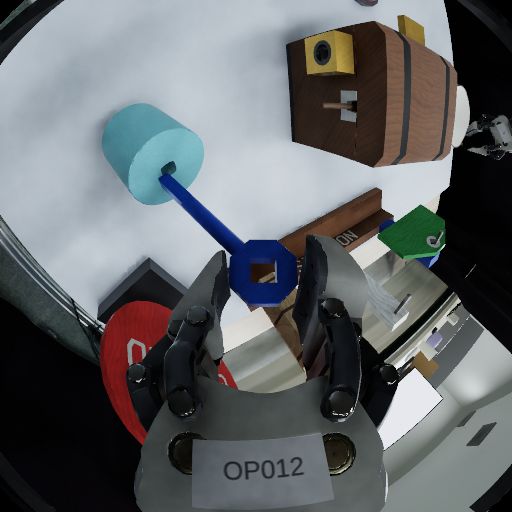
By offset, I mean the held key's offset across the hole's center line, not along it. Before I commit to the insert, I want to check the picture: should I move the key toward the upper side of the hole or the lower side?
Move it toward the upper side in the picture.
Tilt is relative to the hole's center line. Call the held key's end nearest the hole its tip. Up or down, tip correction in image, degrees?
Up 2°
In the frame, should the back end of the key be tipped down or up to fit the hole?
down
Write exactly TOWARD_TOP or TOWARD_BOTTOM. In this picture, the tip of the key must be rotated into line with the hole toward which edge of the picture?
TOWARD_TOP
